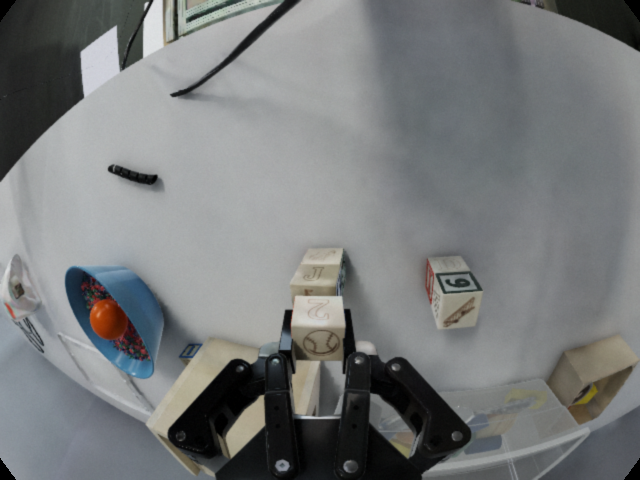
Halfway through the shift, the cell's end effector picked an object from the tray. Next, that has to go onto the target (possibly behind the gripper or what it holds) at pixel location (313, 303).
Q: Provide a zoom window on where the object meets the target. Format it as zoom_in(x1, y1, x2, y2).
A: zoom_in(270, 260, 380, 370)
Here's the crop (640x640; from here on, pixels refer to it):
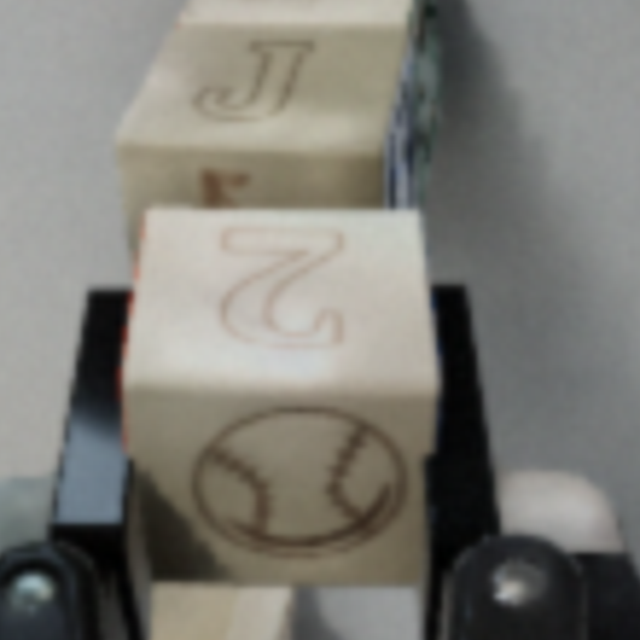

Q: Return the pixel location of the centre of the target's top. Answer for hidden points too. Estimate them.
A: (254, 253)

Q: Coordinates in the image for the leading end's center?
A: (282, 311)

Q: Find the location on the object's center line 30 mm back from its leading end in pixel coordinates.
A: (279, 493)

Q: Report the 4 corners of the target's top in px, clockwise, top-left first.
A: (110, 137), (384, 147), (393, 360), (140, 344)

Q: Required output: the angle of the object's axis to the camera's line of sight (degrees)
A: 37.9 degrees

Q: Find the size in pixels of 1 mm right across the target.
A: 8.6

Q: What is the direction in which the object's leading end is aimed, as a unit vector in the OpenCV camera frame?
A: [0.00, -0.38, 0.93]

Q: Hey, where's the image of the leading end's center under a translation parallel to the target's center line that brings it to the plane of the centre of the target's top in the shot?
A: (289, 287)

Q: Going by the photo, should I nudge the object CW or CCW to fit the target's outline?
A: Nudge it 4.6° CCW.

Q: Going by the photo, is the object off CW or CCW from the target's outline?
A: It's off 4.6° CW.

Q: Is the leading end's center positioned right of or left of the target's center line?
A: Right

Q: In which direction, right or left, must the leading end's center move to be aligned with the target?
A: Left

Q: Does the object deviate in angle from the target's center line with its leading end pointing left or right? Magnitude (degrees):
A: Left, 9.5 degrees

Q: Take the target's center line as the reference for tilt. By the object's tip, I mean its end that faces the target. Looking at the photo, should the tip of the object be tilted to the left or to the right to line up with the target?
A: To the right.

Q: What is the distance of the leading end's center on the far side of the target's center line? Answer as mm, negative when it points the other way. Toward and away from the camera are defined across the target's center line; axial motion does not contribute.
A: 3.3

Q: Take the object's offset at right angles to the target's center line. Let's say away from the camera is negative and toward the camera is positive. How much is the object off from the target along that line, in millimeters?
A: -3.3 mm
